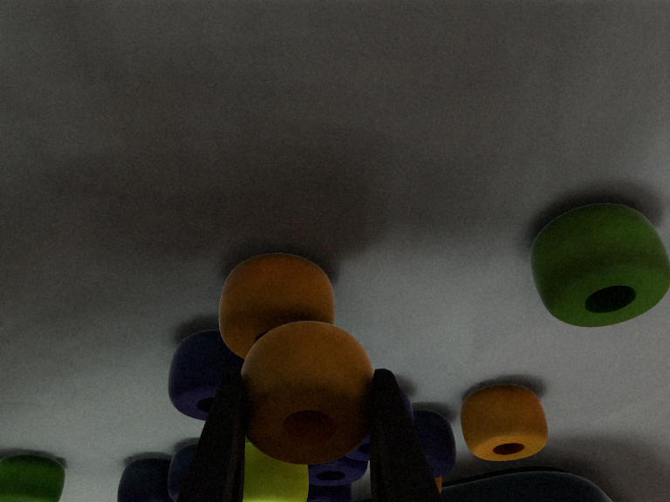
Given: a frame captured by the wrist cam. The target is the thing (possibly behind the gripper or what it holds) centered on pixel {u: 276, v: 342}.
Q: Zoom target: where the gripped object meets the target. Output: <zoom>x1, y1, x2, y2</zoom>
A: <zoom>120, 182, 440, 502</zoom>
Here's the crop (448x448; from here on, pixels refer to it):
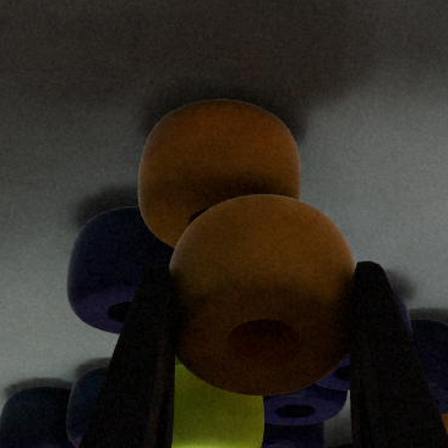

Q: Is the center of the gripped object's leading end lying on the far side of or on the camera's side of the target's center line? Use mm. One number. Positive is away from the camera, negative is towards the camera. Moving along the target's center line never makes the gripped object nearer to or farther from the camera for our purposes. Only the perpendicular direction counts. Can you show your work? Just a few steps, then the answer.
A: Leading end at [262, 250], target at [218, 225]
Gap along the axis ≈ 8.6 mm
Pushed straight on, it lands at [262, 203]
Its miss has a component of 22.3 px towards the camera
Scale that way ≈ 3.1 px/mm
Offset = 22.3 / 3.1 = 7.2 mm
Final answer: -7.2

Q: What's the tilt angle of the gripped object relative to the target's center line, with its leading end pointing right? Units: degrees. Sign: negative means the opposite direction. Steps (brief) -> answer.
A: Leading end at [262, 250]
10 mm back along its center line: [262, 298]
If it were straight, that would be at [261, 309]
The difference has a component of 0.5 px right
At about 6.72 px/mm, that's 0.5 / 6.72 = 0.1 mm
Its tail end leans asin(0.1 / 10) = 1° that way, so its leading end points left
Final answer: -1

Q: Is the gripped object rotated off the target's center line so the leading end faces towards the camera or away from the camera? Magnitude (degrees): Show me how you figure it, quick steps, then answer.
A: If it were straight, the gripped object would be seen about 61° from end-on
It's seen about 45° from end-on
Its tail end leans 61 - 45 = 16° towards the camera, so its leading end points away from the camera
Final answer: away, 16°

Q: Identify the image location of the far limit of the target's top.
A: [218, 260]

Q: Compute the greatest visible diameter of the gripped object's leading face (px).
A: 164 px

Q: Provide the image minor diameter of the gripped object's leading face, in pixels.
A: 117 px

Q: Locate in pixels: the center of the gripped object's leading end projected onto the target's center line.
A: [216, 270]
